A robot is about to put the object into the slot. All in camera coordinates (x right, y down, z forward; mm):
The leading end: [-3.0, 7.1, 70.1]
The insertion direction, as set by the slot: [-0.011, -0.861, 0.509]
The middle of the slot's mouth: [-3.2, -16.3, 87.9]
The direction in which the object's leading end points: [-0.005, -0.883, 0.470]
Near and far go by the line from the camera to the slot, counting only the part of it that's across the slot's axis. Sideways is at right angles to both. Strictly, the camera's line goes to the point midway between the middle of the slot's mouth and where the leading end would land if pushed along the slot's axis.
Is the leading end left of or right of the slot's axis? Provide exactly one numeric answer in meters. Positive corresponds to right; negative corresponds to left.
0.000
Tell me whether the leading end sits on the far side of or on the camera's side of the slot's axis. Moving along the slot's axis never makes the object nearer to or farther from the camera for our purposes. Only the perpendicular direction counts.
Camera's side
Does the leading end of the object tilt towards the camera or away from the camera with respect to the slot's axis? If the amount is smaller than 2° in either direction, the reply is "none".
Towards
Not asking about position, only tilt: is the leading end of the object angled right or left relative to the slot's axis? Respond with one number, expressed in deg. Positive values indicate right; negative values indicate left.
0
